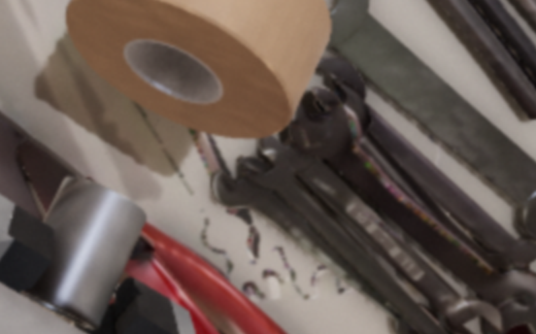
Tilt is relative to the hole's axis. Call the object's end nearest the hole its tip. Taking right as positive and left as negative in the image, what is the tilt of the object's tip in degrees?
-3°
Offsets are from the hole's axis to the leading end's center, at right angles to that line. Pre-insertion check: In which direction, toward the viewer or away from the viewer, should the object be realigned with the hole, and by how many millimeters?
Away from the viewer, 2.0 mm
